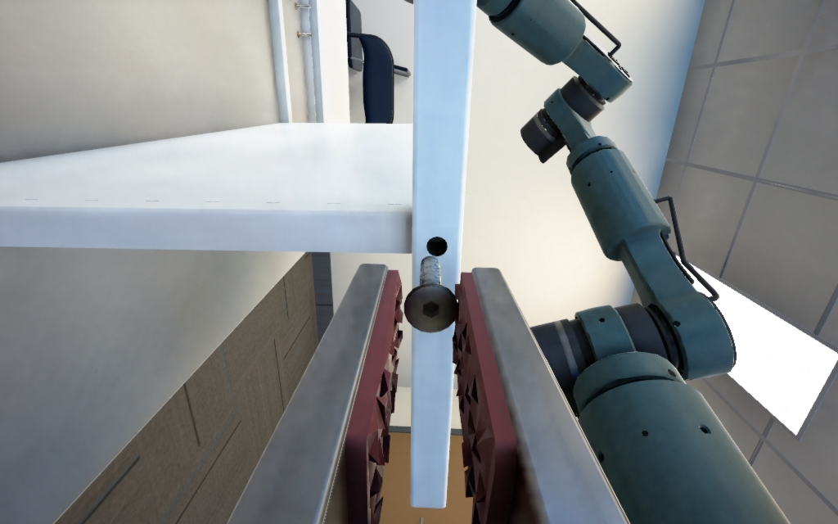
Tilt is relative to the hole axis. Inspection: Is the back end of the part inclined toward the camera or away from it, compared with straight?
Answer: The back end is inclined 4° toward the camera.
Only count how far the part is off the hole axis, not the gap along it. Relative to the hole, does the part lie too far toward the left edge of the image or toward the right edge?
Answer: It lies too far toward the left edge.
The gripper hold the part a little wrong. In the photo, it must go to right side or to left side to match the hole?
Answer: Right side
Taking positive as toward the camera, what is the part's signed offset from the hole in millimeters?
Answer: +2.9 mm
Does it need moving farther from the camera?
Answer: Yes.
